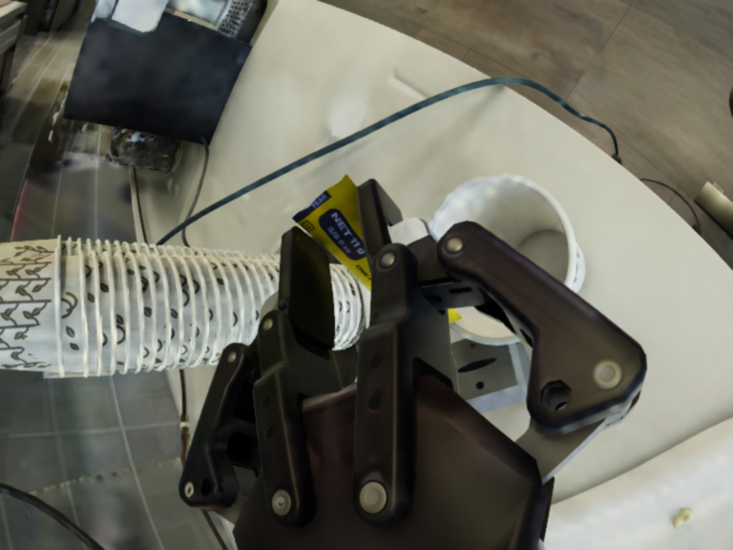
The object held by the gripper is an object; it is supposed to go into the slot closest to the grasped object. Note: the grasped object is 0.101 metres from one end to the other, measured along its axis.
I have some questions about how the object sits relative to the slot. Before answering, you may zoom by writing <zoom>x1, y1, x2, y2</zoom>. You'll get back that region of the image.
<zoom>350, 190, 570, 410</zoom>
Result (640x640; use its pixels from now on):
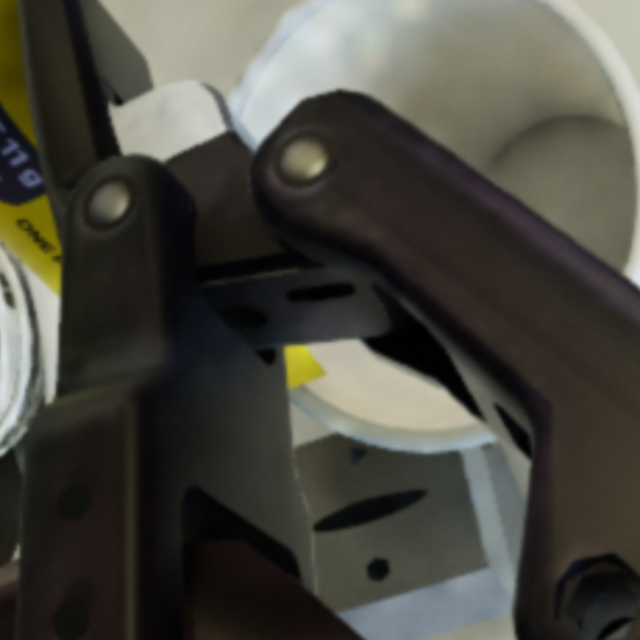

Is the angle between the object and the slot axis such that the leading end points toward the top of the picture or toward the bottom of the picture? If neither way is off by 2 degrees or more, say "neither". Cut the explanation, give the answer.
Down

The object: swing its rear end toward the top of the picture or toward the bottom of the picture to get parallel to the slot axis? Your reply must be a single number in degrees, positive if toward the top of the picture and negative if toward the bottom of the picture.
-4

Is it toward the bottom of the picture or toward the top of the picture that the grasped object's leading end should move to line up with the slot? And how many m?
0.003 m up
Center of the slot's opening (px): [367, 510]
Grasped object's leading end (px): [254, 401]
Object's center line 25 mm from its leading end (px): [189, 328]
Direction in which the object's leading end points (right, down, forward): [0.56, 0.58, 0.60]
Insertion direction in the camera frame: [0.55, 0.52, 0.65]
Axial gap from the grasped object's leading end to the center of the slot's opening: 0.068 m
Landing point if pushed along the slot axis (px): [373, 523]
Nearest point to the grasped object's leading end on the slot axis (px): [247, 386]
